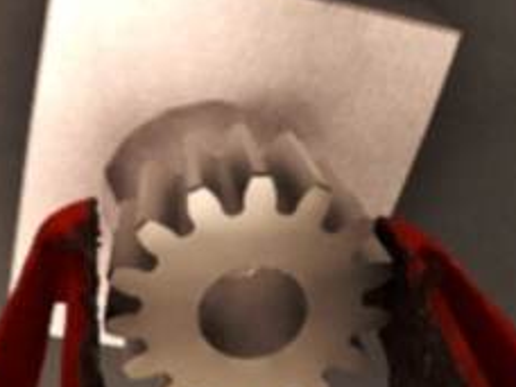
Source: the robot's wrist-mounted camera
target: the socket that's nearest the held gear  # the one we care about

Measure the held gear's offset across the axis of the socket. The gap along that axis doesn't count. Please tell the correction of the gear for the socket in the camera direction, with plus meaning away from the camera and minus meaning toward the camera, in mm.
+4.5 mm
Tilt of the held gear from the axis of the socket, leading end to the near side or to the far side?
Far side
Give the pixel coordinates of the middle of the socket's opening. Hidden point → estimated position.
(209, 199)
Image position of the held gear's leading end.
(235, 239)
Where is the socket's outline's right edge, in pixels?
(315, 178)
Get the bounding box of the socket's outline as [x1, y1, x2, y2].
[101, 99, 314, 282]
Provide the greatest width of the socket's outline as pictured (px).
215
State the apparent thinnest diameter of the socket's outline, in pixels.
181
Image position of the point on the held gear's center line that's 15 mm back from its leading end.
(244, 279)
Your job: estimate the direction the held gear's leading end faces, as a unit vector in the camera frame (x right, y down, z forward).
[0.02, -0.20, 0.98]
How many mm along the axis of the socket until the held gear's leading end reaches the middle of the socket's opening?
21.3 mm
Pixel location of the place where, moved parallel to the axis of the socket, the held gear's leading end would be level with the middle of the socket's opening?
(222, 178)
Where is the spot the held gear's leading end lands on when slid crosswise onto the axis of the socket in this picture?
(219, 262)
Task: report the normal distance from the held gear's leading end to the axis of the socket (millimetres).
5.7
